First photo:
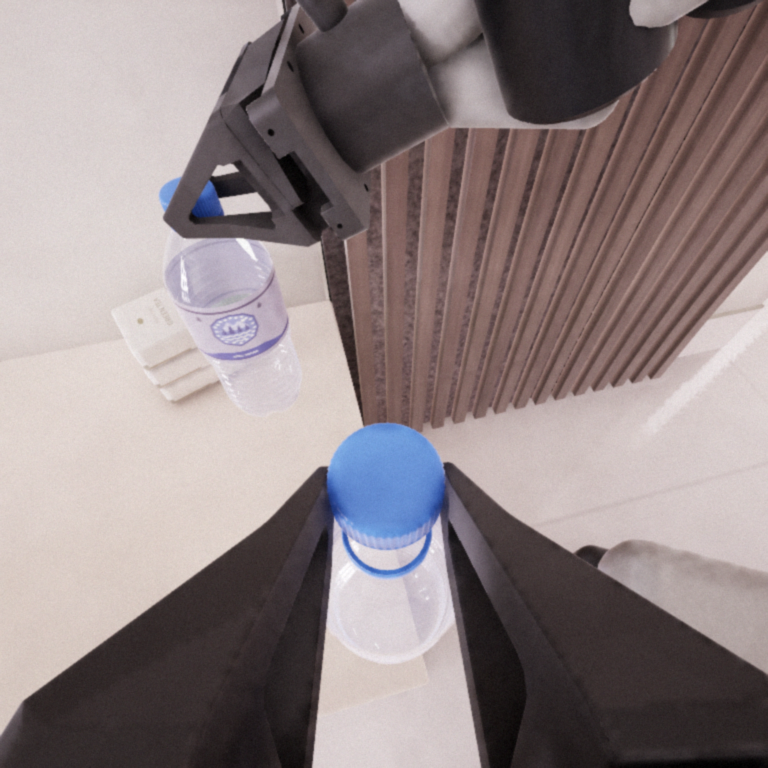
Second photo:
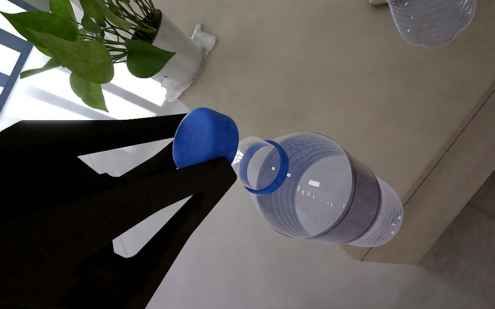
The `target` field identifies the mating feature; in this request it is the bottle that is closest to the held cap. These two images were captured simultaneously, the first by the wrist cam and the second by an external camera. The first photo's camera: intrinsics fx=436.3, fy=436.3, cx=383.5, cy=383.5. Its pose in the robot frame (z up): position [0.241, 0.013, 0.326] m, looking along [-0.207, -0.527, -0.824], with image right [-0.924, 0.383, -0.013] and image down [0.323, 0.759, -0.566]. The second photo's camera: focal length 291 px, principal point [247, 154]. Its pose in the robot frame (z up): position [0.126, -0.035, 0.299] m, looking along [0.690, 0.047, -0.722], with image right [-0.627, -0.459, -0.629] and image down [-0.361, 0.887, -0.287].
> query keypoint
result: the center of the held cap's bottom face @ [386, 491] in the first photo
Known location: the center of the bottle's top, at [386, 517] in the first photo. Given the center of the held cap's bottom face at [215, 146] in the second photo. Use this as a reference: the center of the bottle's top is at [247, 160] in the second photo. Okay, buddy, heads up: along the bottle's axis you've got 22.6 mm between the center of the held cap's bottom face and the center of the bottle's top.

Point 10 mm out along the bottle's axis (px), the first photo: [386, 506]
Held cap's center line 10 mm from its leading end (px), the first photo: [385, 479]
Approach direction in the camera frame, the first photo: [0.01, 0.57, 0.82]
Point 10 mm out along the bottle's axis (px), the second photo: [234, 154]
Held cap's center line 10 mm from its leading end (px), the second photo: [197, 140]
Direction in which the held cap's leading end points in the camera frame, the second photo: [0.67, 0.24, 0.70]
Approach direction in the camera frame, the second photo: [0.63, 0.29, 0.72]
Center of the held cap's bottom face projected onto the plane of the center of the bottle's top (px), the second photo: [247, 160]
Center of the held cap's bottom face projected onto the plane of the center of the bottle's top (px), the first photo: [387, 518]
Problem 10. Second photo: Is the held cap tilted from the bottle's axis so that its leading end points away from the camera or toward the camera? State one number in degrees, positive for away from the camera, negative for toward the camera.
-1.9
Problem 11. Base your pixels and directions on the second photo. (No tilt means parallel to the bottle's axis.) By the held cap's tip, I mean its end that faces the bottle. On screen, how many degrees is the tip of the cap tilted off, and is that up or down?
3.4°, up
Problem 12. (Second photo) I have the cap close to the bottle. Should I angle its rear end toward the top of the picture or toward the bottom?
Top
